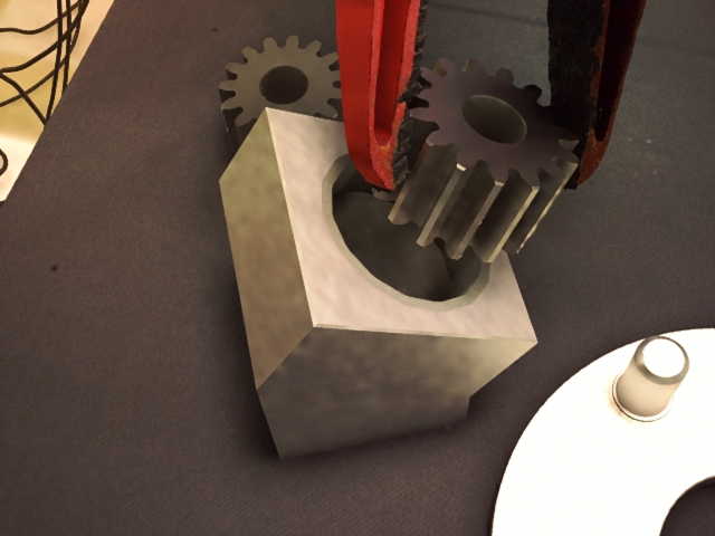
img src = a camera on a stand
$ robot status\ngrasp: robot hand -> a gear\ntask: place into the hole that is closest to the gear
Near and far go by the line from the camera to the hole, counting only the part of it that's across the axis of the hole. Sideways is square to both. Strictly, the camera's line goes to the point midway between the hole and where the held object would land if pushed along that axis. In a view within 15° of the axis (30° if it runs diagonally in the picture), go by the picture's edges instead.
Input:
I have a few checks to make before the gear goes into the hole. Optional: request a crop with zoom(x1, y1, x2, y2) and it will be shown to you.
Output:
zoom(290, 100, 590, 400)
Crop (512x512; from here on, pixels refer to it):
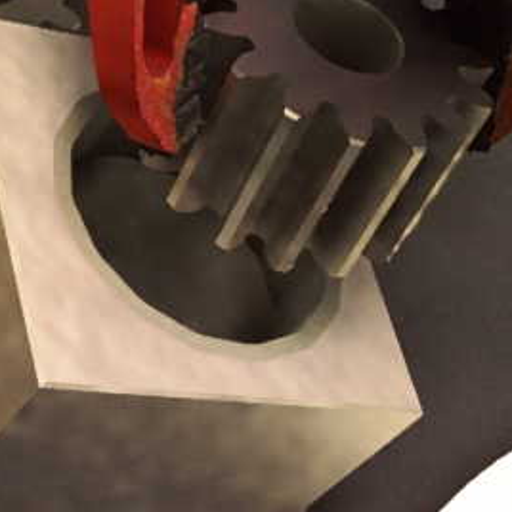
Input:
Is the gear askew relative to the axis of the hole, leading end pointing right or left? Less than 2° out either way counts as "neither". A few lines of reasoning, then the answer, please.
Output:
Leading end at (276, 163)
20 mm back along its center line: (332, 60)
If it were straight, that would be at (358, 74)
The difference has a component of 28.4 px left
At about 7.53 px/mm, that's 28.4 / 7.53 = 3.8 mm
Its tail end leans asin(3.8 / 20) = 11° that way, so its leading end points right
Answer: Right
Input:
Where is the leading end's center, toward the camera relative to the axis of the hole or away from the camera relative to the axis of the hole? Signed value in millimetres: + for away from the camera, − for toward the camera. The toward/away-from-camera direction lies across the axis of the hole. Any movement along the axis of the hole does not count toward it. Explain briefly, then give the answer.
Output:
Leading end at (276, 163), hole at (202, 215)
Gap along the axis ≈ 14.8 mm
Pushed straight in, it lands at (221, 222)
Its miss has a component of 8.0 px away from the camera
Scale that way ≈ 4.39 px/mm
Offset = 8.0 / 4.39 = 1.8 mm
Answer: 1.8
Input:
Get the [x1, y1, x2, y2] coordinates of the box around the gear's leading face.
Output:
[134, 58, 412, 278]
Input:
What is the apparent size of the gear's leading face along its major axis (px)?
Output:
299 px
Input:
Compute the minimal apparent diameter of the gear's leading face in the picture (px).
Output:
191 px
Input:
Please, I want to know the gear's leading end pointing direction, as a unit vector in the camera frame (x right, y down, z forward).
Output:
[-0.31, 0.63, 0.72]
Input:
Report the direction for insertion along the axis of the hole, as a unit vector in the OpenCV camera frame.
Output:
[-0.48, 0.54, 0.69]
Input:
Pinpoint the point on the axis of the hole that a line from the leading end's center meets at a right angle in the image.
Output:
(256, 155)
